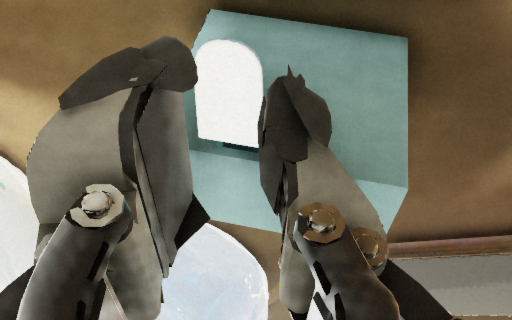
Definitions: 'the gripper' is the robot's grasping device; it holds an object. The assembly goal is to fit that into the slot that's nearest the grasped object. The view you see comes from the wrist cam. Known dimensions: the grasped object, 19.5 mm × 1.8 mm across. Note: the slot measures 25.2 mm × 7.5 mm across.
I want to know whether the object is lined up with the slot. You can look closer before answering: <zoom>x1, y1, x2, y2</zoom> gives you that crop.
<zoom>130, 0, 340, 210</zoom>
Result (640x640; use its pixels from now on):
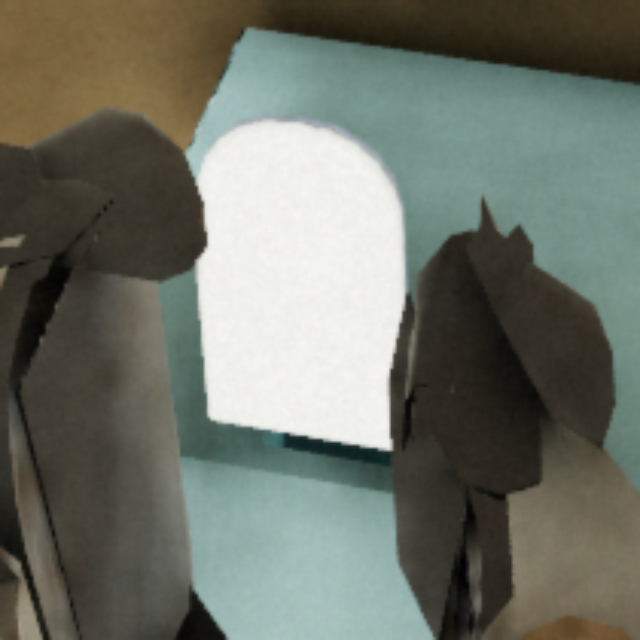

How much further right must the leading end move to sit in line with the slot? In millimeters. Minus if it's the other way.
8.5

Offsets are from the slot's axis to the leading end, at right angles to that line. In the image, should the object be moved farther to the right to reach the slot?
Yes

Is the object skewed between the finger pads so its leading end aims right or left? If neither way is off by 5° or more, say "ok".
ok

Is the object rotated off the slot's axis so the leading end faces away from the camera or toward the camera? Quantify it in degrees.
1° toward

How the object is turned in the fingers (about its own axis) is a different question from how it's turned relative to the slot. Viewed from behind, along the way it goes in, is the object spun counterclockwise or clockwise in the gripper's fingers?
clockwise

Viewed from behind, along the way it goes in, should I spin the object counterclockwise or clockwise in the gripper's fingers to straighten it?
counterclockwise

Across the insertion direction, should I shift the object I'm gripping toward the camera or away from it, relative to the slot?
I should shift it away from the camera.

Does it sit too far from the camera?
No.

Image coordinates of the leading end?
[305, 430]

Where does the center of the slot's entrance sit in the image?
[390, 437]

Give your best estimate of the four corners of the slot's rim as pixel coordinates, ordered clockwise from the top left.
[278, 390], [519, 431], [508, 487], [260, 443]

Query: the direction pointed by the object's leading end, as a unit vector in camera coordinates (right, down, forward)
[-0.03, 0.64, 0.77]

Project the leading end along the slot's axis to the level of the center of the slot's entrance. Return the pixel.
[305, 441]

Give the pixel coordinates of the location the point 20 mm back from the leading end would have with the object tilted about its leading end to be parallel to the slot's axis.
[302, 282]

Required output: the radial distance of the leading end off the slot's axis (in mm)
8.6
